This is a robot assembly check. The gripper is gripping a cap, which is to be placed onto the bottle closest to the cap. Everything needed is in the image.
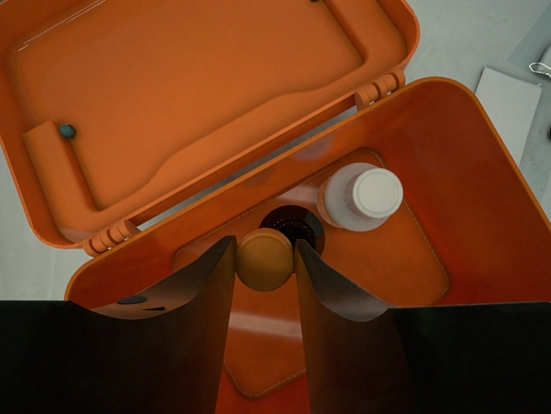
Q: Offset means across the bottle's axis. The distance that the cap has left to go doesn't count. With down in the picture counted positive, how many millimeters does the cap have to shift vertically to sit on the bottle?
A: -5.1 mm
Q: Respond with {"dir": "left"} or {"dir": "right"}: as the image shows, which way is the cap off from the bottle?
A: {"dir": "left"}
